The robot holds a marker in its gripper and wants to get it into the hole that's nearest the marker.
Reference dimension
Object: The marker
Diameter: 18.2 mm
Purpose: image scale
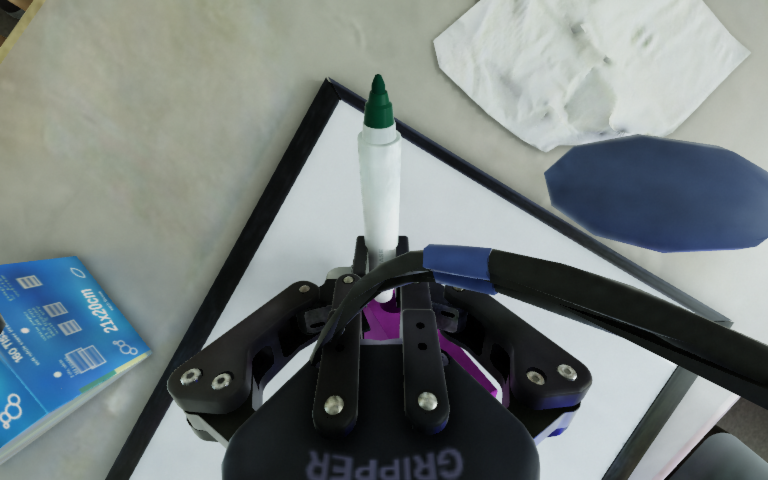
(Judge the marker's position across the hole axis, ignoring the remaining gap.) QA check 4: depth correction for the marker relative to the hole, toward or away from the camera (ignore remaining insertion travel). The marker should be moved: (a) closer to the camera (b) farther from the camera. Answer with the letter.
a
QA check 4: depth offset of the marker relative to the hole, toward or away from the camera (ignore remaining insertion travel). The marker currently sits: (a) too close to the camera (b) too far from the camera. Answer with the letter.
b
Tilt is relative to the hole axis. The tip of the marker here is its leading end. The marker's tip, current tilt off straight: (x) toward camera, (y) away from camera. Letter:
y
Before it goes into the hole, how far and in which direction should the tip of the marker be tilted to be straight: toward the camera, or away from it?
16.2° toward the camera
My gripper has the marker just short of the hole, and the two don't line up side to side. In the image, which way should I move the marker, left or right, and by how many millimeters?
Right, 7.5 mm
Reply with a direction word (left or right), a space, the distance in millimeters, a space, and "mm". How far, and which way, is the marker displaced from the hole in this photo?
left 7.5 mm
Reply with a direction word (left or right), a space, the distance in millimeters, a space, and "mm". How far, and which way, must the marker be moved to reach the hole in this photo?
right 7.5 mm
